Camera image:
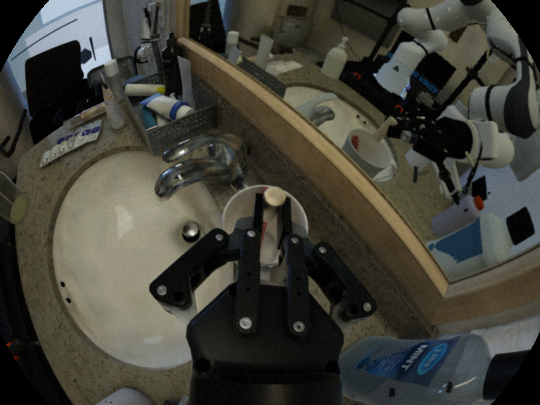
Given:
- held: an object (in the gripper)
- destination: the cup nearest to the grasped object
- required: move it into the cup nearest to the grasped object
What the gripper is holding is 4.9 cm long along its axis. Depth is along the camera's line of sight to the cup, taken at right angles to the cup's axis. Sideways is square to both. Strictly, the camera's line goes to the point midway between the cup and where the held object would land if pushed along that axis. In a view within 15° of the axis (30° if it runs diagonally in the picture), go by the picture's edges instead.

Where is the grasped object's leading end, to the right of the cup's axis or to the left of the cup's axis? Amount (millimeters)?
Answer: Left, 4 mm
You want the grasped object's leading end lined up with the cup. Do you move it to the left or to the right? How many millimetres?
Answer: Right, 4 mm
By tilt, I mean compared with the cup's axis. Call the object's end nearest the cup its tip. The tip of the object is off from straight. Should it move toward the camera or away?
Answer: toward
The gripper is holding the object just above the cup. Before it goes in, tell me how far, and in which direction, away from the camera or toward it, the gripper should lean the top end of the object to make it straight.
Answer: 10 degrees, away from the camera
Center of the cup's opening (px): (266, 221)
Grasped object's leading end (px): (266, 214)
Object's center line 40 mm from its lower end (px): (273, 199)
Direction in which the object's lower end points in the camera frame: [-0.15, 0.33, 0.93]
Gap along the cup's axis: 17 mm
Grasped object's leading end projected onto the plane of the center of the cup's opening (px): (263, 221)
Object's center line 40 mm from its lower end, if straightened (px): (275, 192)
